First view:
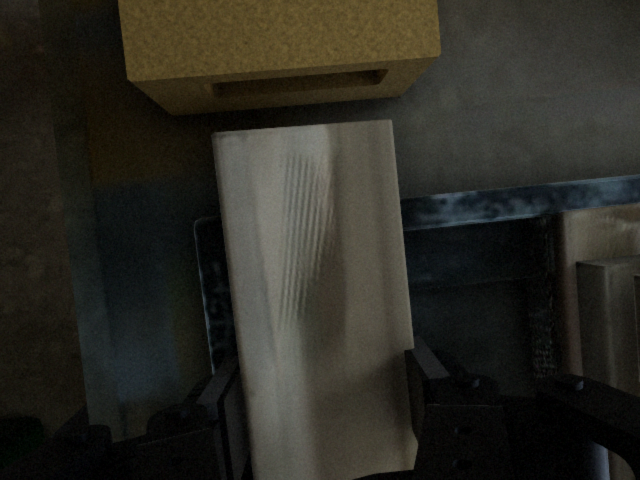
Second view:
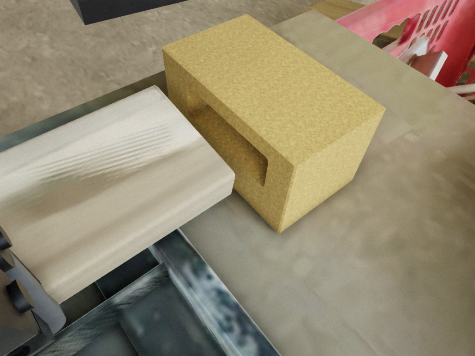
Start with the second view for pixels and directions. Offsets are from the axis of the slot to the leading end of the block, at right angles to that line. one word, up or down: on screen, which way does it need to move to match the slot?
down
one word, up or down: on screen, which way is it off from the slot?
up
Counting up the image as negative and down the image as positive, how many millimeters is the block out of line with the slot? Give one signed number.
-4.0 mm
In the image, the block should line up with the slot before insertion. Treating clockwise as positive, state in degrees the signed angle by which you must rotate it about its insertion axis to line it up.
-7°
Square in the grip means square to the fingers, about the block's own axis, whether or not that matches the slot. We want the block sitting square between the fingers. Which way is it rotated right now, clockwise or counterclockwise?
Right now it's rotated clockwise, by 11°.
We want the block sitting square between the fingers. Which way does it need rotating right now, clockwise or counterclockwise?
It needs rotating counterclockwise, by 11°.
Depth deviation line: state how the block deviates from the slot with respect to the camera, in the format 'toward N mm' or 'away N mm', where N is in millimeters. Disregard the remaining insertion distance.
toward 4.6 mm
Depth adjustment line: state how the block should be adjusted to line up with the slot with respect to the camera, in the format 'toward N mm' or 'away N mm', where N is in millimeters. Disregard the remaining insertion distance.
away 4.6 mm
